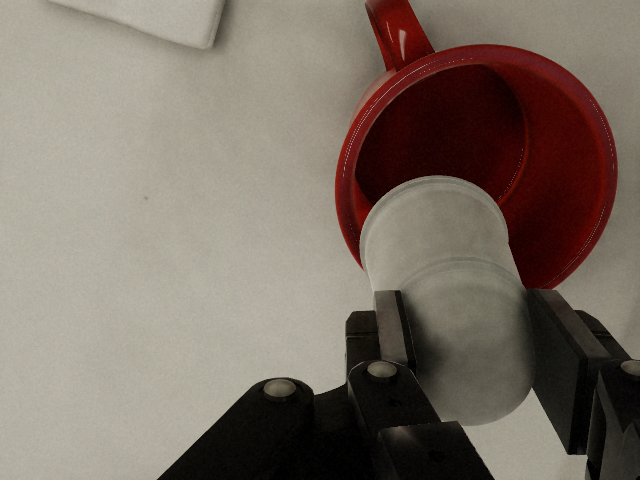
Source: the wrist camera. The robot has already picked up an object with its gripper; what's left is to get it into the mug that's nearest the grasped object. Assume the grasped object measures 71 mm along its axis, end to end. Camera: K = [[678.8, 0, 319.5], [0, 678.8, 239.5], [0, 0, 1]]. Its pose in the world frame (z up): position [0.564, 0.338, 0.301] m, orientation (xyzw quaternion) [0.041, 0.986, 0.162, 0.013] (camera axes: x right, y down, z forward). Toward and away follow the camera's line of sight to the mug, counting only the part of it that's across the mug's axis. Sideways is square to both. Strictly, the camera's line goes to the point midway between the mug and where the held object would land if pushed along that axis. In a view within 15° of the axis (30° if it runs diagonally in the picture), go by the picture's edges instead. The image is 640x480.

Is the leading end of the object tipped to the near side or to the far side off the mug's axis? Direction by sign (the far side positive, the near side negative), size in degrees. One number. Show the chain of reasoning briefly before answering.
Leading end at (432, 244)
50 mm back along its center line: (461, 331)
If it were straight, that would be at (462, 311)
The difference has a component of 17.3 px to the far side
At about 3.73 px/mm, that's 17.3 / 3.73 = 4.6 mm
Its tail end leans asin(4.6 / 50) = 5° that way, so its leading end points to the near side
=> -5
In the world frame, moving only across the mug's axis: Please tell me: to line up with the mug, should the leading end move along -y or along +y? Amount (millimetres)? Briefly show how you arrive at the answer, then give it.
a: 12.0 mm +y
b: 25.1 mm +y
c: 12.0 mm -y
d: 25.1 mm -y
Move right ≈ 20.6 mm, along [-0.88, -0.47, 0.00]
Move to the far side ≈ -2.6 mm, along [-0.47, 0.88, 0.00]
y: 20.6 × -0.47 + -2.6 × 0.88 = -12.0 mm
=> c
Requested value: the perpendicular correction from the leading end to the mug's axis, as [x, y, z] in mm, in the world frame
[-16.9, -12.0, 0.0]
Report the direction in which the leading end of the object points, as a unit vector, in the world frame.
[-0.01, -0.11, -0.99]
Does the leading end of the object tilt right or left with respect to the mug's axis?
Right
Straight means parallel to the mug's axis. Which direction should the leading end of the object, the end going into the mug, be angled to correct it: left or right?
left
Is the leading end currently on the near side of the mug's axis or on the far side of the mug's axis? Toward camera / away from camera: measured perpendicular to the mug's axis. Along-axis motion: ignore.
Far side
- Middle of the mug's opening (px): (477, 191)
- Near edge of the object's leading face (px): (395, 186)
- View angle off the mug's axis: 19°
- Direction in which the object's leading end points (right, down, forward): [0.01, -0.42, 0.91]
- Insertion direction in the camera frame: [0.01, -0.32, 0.95]
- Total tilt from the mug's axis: 6°
